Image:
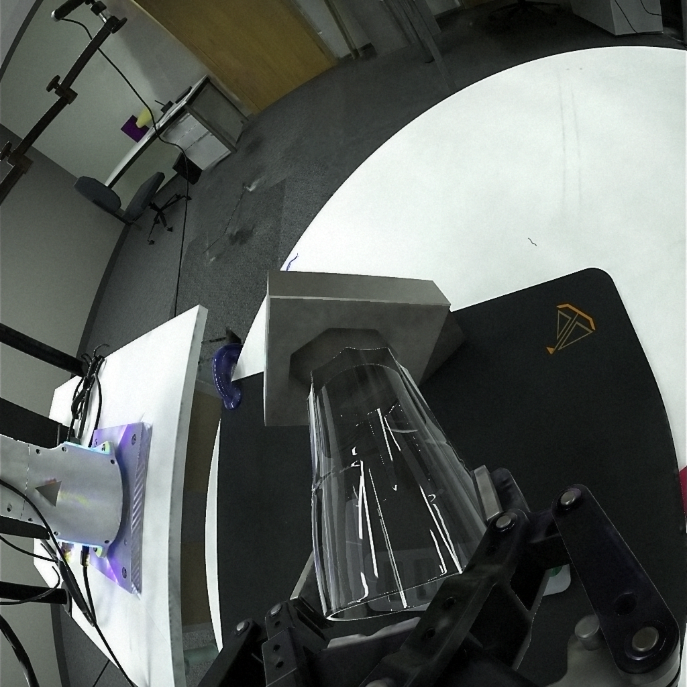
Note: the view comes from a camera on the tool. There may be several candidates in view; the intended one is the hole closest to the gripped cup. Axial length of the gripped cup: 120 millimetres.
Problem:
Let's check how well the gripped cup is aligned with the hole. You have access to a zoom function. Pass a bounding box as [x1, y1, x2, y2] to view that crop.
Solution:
[220, 210, 600, 590]
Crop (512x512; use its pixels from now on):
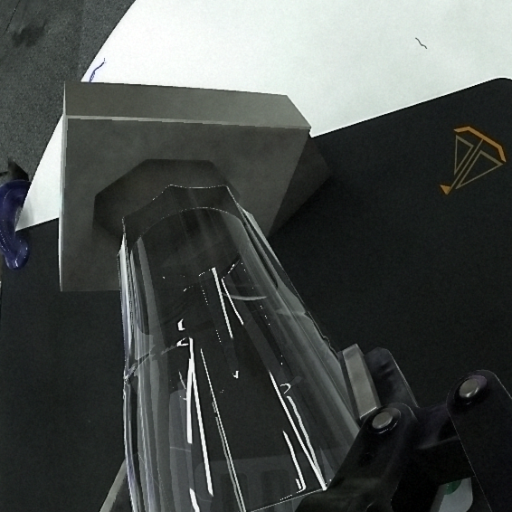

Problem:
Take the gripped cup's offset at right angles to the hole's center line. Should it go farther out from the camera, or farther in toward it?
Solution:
Farther in toward the camera, 6.8 mm.

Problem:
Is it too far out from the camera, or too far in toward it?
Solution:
Too far out from the camera, 6.8 mm.

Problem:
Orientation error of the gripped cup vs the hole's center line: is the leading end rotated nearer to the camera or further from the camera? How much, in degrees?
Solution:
0°

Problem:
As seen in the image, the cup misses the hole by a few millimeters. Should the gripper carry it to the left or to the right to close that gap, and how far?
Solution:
To the left, 5.7 mm

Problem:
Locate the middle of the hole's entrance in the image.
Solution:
[165, 218]

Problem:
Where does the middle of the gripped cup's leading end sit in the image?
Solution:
[184, 234]

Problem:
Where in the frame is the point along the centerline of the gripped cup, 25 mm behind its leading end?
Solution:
[198, 279]

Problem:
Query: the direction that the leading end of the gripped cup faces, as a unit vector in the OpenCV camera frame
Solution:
[-0.19, -0.62, 0.76]

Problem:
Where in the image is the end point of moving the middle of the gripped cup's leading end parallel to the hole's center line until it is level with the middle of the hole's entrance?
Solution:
[181, 225]
